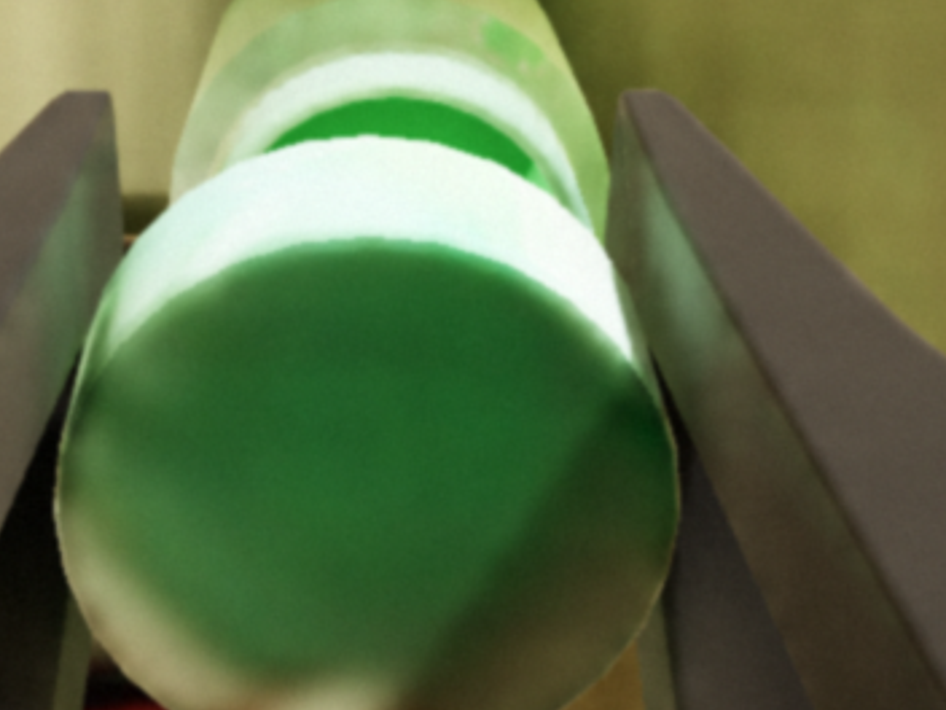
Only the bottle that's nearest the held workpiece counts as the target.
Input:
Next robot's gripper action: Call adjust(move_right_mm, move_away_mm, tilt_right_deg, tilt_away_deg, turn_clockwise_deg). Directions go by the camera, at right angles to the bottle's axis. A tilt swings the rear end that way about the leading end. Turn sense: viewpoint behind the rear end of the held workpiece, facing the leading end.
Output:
adjust(1.8, 0.0, 0, -10, 0)
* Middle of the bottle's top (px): [393, 275]
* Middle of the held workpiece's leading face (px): [365, 390]
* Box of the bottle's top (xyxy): [189, 76, 597, 470]
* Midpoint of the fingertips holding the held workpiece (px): [365, 170]
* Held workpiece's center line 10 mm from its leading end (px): [367, 506]
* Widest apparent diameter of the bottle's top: 410 px
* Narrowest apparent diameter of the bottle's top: 388 px
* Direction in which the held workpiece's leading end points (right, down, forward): [-0.01, -0.28, 0.96]
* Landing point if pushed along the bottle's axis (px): [365, 276]
